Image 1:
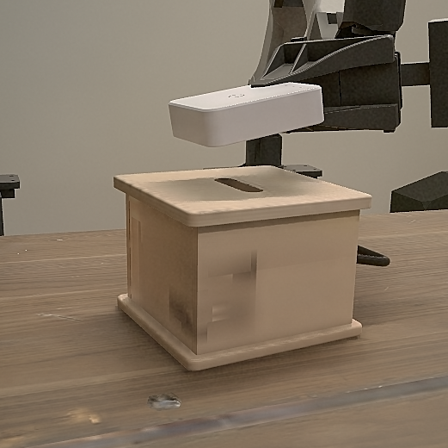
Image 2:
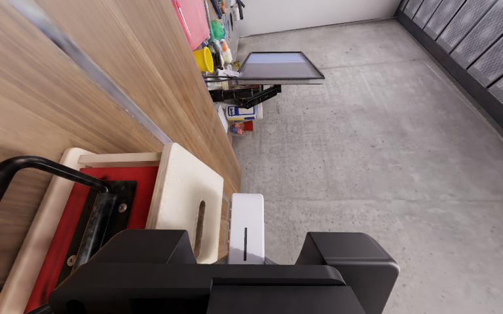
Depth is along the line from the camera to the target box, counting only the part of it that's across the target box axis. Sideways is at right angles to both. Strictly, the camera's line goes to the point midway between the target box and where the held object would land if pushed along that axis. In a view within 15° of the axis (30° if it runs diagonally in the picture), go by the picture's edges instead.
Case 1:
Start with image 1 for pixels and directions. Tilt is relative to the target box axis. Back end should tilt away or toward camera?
away
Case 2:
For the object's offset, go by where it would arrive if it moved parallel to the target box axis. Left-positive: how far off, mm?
-6.8 mm
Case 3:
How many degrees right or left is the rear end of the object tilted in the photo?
8° left.
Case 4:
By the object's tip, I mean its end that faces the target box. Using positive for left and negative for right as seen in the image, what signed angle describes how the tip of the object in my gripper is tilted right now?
-8°
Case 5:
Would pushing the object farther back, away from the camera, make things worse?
Yes
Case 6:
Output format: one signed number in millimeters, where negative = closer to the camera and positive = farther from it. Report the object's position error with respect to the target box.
11.5
